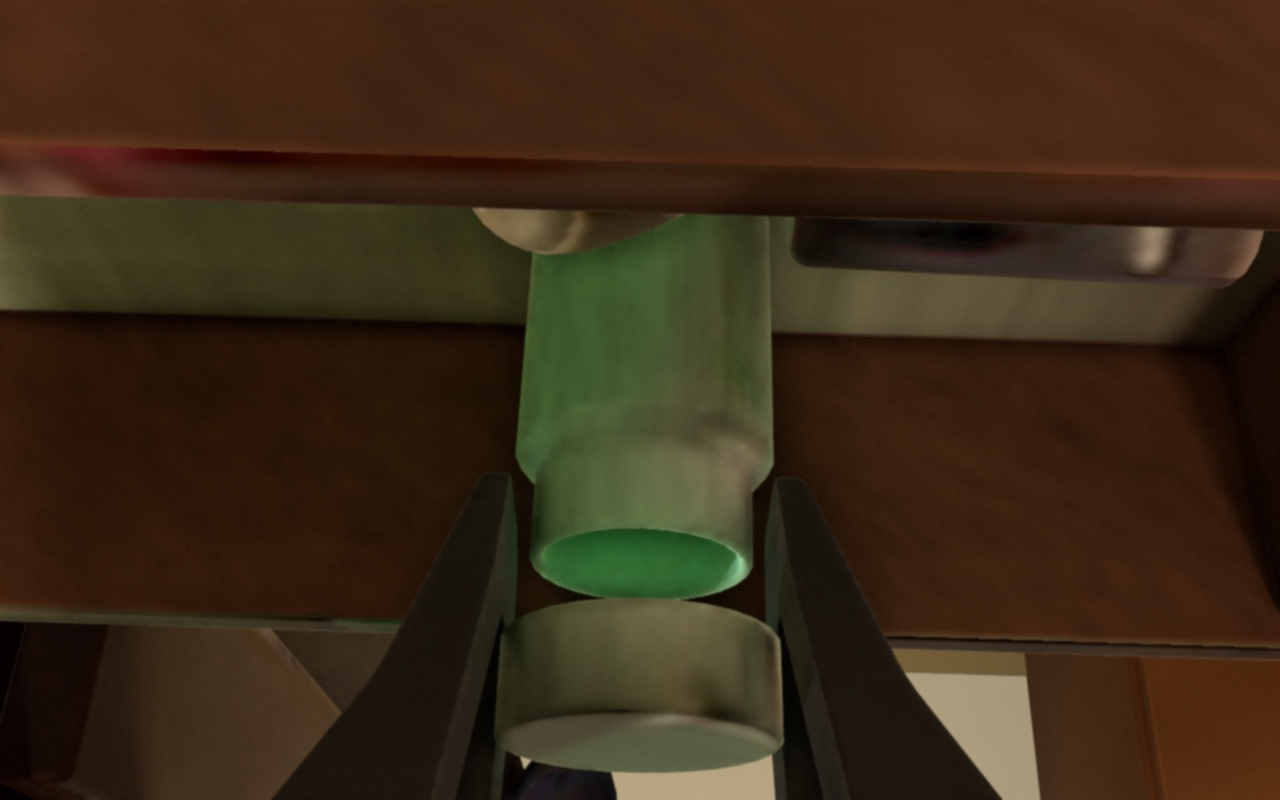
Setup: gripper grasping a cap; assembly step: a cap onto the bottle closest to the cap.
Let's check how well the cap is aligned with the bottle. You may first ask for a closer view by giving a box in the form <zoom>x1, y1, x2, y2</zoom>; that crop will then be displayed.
<zoom>440, 330, 910, 800</zoom>
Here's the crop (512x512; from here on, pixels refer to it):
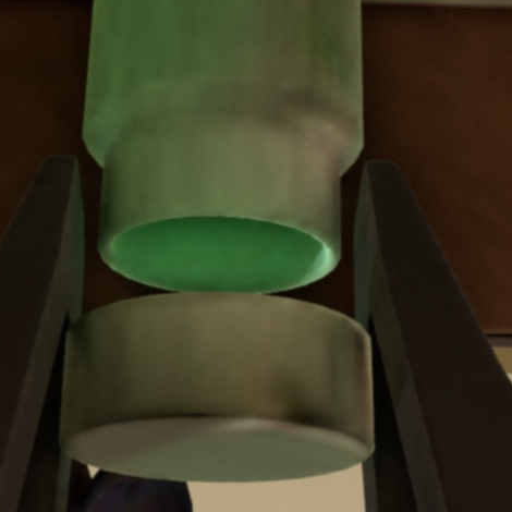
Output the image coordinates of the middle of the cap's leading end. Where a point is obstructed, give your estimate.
(218, 338)
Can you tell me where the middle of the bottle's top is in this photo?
(219, 257)
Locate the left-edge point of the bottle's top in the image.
(96, 253)
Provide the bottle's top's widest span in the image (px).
244 px
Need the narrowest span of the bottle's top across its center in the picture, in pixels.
84 px
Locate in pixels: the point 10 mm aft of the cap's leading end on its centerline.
(216, 442)
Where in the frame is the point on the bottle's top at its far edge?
(217, 297)
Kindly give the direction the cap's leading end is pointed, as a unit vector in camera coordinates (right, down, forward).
[0.02, -0.89, 0.46]
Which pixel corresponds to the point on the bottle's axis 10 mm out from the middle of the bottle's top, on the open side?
(216, 353)
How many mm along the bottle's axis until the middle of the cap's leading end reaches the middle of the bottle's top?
9.3 mm
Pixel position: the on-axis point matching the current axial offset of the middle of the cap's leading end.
(216, 347)
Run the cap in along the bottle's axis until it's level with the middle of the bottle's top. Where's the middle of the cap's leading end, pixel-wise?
(221, 247)
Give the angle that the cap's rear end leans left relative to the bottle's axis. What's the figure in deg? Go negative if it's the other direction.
-0.7
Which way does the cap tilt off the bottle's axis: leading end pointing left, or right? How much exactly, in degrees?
Left, 0.7°
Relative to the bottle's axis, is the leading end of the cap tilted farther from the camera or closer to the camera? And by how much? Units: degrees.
Closer, 0.2°
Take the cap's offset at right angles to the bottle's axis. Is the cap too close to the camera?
Yes.
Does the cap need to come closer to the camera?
No.
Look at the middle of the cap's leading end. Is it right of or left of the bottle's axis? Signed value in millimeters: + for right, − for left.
0.2
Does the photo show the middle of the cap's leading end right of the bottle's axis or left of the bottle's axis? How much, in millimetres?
Right, 0.2 mm
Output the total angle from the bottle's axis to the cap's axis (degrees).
0.7°
